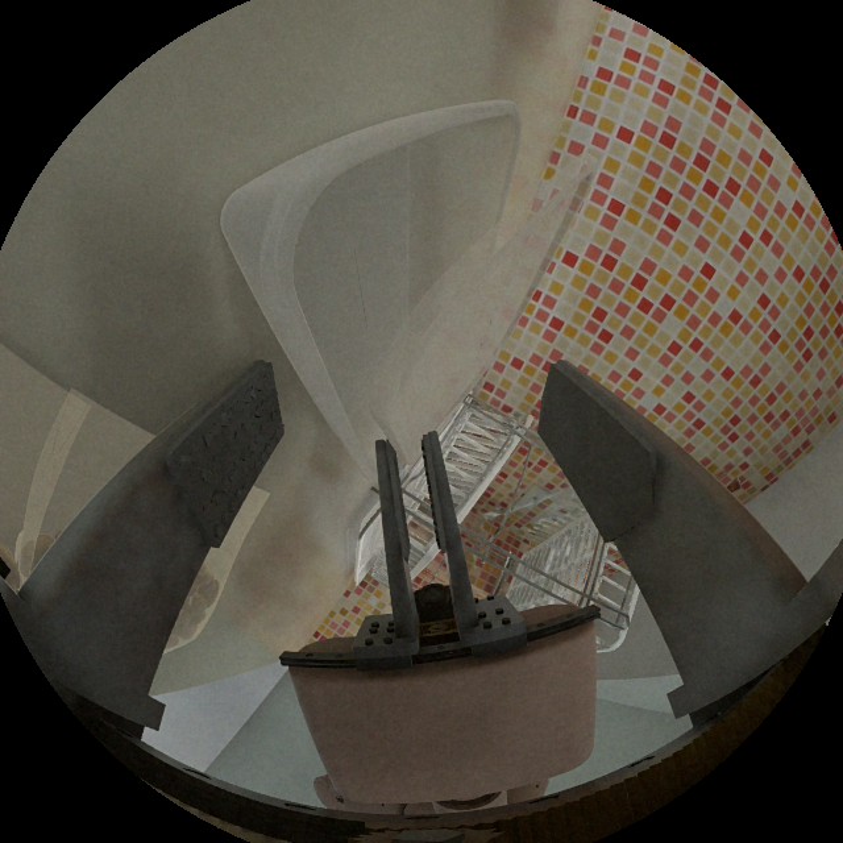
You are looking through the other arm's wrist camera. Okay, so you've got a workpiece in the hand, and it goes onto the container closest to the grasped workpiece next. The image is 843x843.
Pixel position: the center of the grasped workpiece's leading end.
(477, 346)
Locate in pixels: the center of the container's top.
(434, 327)
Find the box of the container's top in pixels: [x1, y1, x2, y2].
[224, 99, 531, 488]
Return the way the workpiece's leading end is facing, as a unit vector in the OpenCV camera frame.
[-0.79, -0.60, 0.13]
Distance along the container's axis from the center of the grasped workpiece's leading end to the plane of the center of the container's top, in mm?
16 mm
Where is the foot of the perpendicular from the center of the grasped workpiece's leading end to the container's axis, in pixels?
(469, 345)
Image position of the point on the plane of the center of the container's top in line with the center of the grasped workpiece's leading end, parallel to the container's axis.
(446, 330)
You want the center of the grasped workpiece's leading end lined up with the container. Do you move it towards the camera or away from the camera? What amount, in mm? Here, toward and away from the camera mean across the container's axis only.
Towards, 20 mm
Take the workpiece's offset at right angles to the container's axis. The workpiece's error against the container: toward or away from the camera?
Away
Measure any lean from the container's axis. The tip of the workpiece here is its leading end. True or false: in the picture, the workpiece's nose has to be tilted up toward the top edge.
False
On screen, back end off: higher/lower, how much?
Lower, 7°
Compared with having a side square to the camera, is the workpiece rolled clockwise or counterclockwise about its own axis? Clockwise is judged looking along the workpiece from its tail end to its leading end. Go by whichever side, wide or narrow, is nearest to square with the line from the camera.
Clockwise
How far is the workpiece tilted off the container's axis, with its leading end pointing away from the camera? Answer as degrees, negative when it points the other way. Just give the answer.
-1
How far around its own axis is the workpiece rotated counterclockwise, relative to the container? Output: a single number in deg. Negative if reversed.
+9
